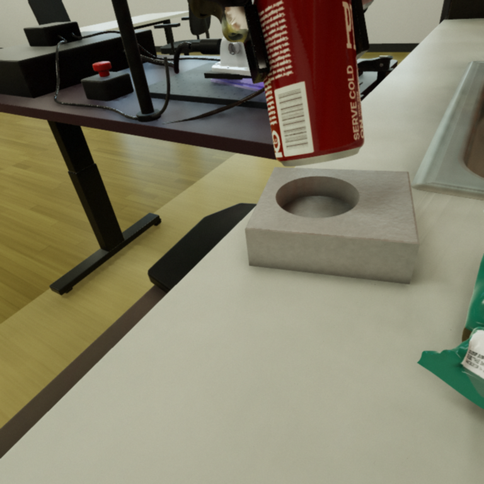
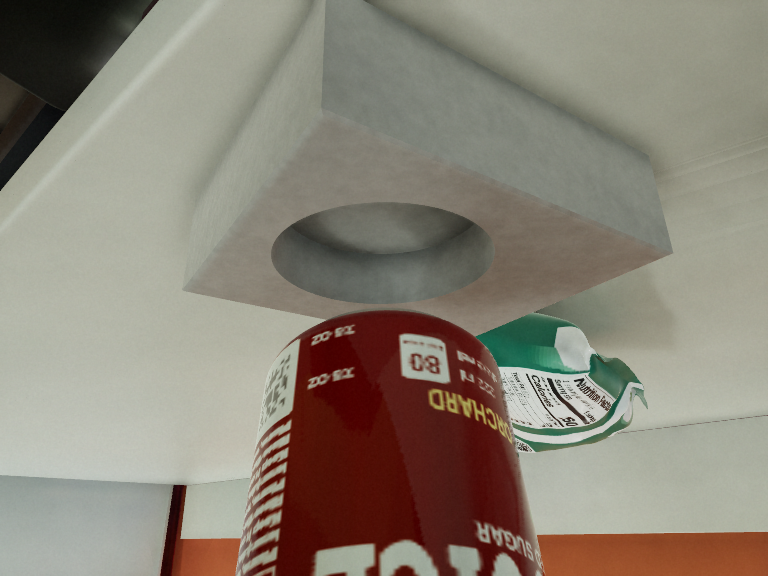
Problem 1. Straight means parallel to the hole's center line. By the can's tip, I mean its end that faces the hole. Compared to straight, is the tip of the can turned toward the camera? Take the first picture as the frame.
Yes

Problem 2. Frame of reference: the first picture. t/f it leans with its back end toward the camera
false

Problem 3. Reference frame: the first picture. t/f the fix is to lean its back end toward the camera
true

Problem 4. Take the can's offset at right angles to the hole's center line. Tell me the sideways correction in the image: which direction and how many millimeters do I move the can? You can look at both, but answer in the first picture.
Left, 2 mm

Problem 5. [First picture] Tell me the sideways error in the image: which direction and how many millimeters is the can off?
Right, 2 mm

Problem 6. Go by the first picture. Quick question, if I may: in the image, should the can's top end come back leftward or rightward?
It should come back 9° rightward.

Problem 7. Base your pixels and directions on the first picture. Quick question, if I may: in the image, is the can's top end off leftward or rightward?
It is off 9° leftward.

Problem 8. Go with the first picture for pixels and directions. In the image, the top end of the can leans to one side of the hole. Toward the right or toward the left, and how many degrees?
Toward the left, 9°

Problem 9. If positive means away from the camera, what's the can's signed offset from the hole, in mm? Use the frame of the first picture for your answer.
-4 mm

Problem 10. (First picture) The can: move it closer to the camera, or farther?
Farther

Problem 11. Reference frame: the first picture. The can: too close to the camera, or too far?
Too close
